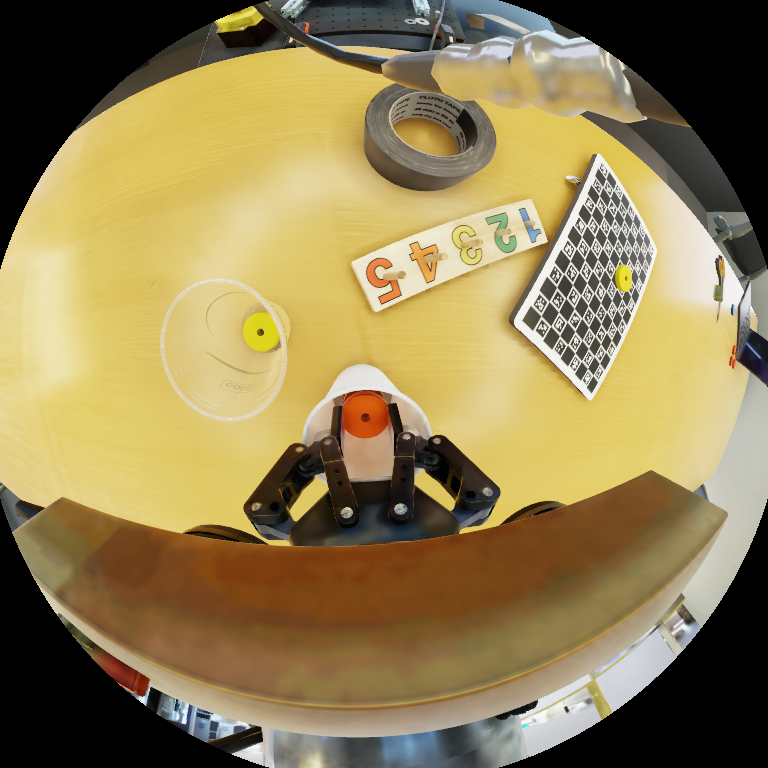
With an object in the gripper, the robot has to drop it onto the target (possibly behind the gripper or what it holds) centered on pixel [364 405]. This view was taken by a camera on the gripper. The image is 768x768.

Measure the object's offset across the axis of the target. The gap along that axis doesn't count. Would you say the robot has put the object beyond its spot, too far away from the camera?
No
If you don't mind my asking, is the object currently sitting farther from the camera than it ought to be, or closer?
closer
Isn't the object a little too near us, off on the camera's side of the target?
Yes
